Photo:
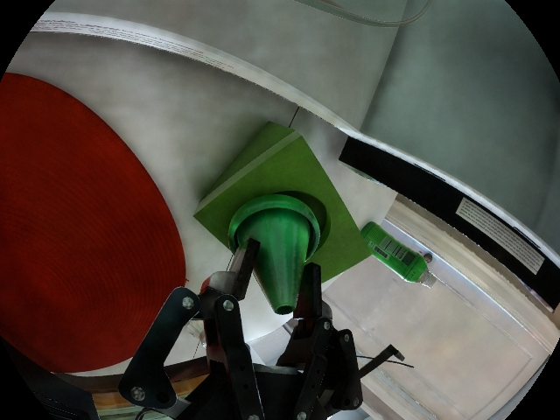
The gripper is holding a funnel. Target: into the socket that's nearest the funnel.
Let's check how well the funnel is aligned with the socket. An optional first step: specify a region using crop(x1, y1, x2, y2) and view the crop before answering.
crop(140, 130, 380, 370)
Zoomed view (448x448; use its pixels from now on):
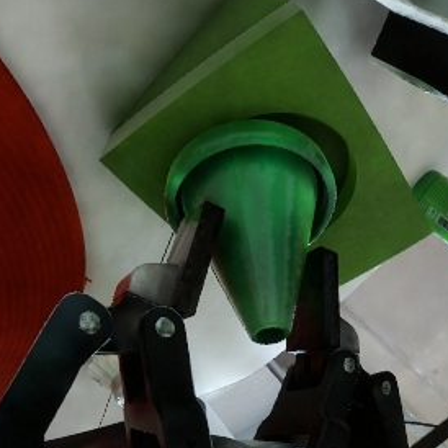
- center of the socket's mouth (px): [275, 189]
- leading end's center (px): [249, 193]
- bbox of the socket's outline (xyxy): [192, 112, 356, 248]
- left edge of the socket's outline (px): [193, 203]
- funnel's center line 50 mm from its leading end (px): [263, 286]
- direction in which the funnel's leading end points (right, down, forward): [-0.11, -0.51, 0.85]
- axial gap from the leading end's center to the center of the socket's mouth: 0.6 mm
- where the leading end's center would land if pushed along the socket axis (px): [249, 192]
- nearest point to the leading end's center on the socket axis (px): [276, 189]
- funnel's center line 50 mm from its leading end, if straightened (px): [262, 285]
